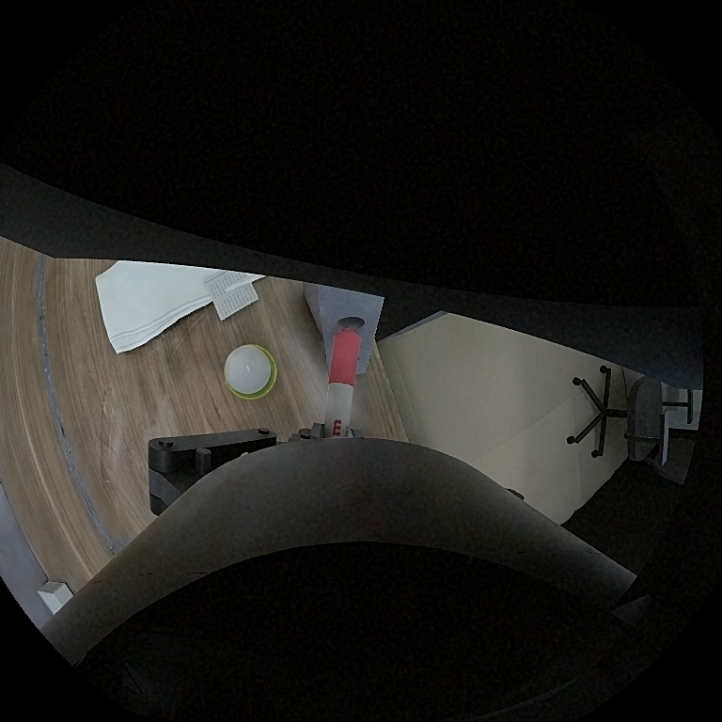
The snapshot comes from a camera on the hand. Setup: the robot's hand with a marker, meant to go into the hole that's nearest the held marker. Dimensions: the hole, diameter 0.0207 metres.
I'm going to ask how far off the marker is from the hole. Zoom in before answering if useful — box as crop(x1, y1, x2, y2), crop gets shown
crop(290, 270, 430, 410)
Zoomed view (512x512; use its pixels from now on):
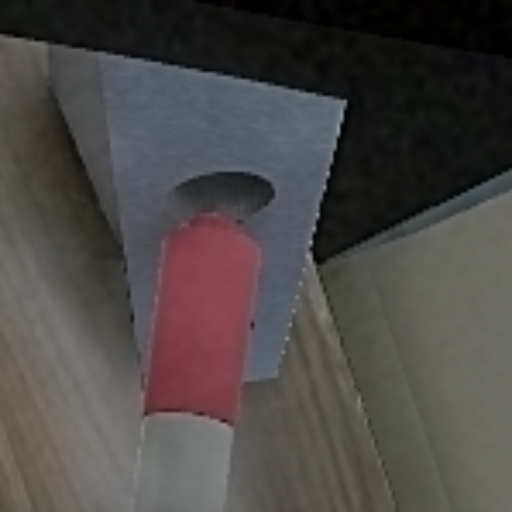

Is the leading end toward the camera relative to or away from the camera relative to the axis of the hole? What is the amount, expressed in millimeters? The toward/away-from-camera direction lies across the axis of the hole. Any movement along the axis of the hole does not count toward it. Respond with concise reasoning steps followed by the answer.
Leading end at (215, 224), hole at (218, 199)
Gap along the axis ≈ 3.1 mm
Pushed straight in, it lands at (213, 209)
Its miss has a component of 10.0 px away from the camera
Scale that way ≈ 2.41 px/mm
Offset = 10.0 / 2.41 = 4.1 mm
=> away, 4.1 mm

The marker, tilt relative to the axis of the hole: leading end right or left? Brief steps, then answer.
Leading end at (215, 224)
50 mm back along its center line: (180, 489)
If it were straight, that would be at (252, 489)
The difference has a component of 71.7 px left
At about 5.88 px/mm, that's 71.7 / 5.88 = 12.2 mm
Its tail end leans asin(12.2 / 50) = 14° that way, so its leading end points right
=> right

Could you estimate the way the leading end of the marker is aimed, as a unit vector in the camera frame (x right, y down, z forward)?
[0.11, -0.93, 0.34]

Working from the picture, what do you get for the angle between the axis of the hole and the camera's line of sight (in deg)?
63°
